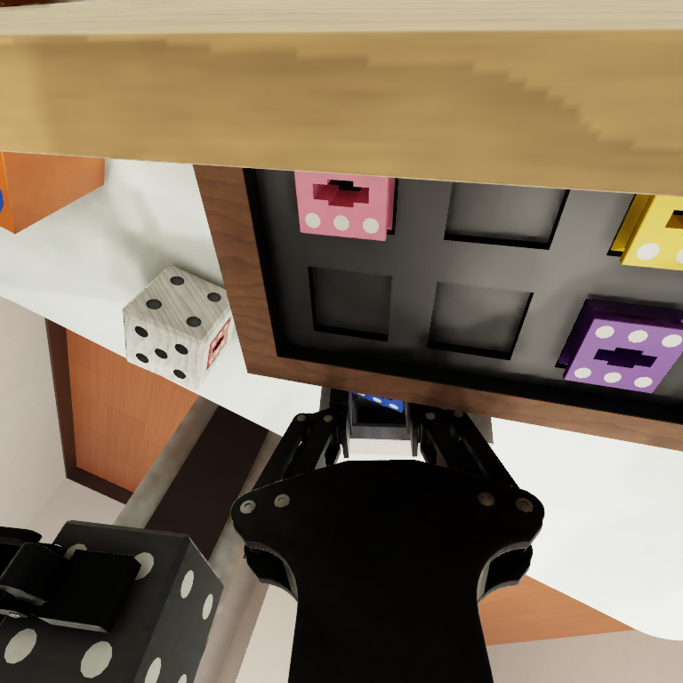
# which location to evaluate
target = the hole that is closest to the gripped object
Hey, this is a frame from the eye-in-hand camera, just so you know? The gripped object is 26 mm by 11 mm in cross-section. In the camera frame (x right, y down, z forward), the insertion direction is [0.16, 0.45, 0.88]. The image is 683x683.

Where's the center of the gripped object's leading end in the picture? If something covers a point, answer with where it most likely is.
(381, 394)
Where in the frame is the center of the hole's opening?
(381, 409)
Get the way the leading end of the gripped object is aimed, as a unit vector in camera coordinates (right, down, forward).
[0.09, 0.50, 0.86]
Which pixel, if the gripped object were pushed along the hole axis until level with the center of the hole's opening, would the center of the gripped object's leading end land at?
(381, 396)
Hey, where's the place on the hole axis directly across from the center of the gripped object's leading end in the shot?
(381, 407)
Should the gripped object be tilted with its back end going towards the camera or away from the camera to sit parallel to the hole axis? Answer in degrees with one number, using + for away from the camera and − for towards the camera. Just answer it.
-2
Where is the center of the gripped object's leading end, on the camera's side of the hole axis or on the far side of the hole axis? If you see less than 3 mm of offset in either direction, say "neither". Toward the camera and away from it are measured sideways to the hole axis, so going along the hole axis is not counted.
far side
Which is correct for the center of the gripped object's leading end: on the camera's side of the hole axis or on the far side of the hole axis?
far side
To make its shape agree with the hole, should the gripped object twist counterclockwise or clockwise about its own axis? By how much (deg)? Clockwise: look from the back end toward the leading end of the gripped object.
20° counterclockwise
